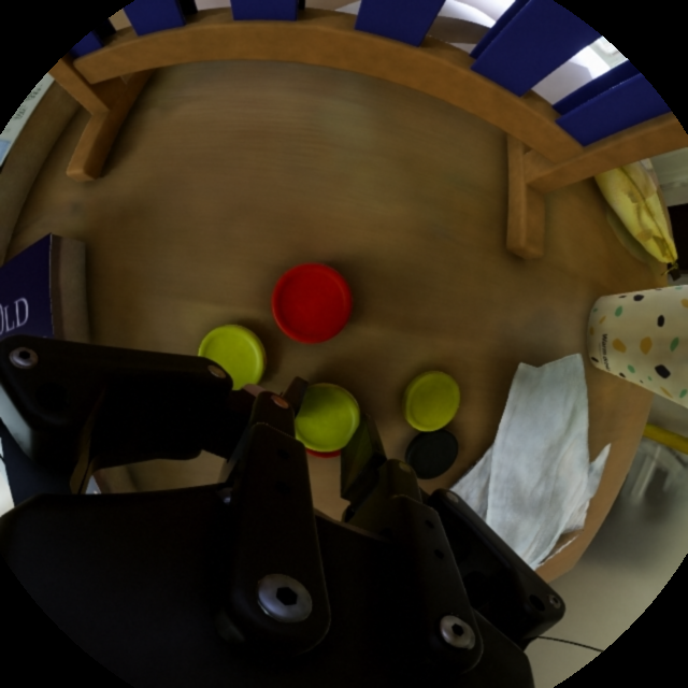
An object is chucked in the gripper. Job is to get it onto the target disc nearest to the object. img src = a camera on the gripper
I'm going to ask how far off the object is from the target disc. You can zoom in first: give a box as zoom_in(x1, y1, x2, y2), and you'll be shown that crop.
zoom_in(230, 330, 390, 490)
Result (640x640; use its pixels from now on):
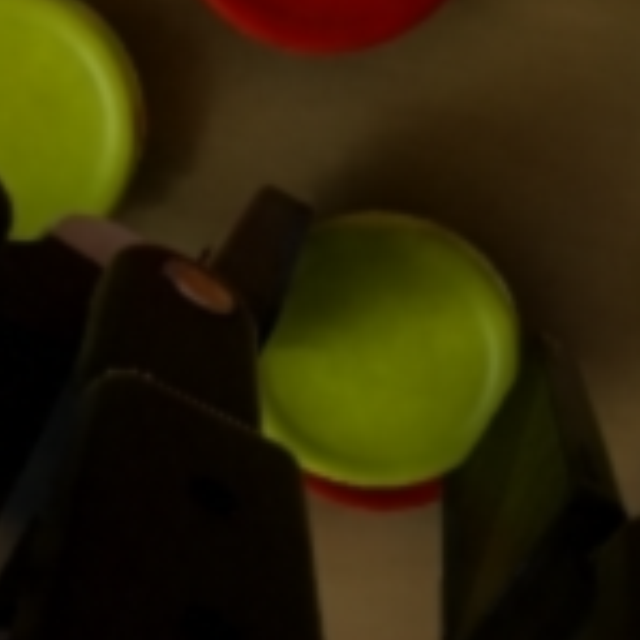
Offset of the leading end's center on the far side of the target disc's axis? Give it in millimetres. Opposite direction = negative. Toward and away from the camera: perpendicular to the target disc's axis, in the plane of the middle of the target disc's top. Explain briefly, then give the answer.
Leading end at [378, 344], target disc at [391, 399]
Gap along the axis ≈ 2.5 mm
Pushed straight on, it lands at [376, 336]
Its miss has a component of 65.1 px closer to the camera
Scale that way ≈ 7.78 px/mm
Offset = 65.1 / 7.78 = 8.4 mm
So: -8.4
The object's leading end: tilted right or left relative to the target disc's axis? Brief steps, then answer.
Leading end at [378, 344]
10 mm back along its center line: [375, 380]
If it were straight, that would be at [386, 380]
The difference has a component of 10.6 px left
At about 9.55 px/mm, that's 10.6 / 9.55 = 1.1 mm
Its tail end leans asin(1.1 / 10) = 6° that way, so its leading end points right
So: right
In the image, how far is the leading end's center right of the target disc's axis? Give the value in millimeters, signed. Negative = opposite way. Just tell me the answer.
-0.1
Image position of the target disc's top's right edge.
[523, 369]
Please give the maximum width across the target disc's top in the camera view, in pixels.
268 px
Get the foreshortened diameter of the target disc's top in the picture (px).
239 px
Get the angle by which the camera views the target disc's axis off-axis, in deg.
26 degrees
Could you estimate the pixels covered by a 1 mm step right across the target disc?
8.5
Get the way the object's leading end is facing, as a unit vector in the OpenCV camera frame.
[-0.04, -0.13, 0.99]
